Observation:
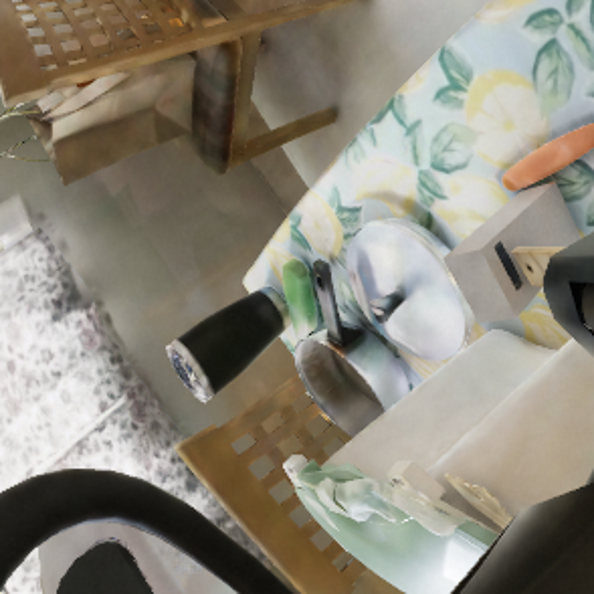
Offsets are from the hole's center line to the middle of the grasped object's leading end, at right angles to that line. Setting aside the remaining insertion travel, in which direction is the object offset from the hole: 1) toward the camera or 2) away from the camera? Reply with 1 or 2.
2
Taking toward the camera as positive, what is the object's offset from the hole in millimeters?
-7.6 mm
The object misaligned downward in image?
Yes
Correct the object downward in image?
No
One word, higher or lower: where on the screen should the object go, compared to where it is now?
higher
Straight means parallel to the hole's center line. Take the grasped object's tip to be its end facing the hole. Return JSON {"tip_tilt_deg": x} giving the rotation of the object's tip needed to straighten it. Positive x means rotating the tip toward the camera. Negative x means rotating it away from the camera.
{"tip_tilt_deg": 26}
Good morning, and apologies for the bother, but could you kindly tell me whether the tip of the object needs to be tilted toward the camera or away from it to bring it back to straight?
Toward
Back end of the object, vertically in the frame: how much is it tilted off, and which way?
7°, down
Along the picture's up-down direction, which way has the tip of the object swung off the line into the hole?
Upward
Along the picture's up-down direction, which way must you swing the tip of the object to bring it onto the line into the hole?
Downward
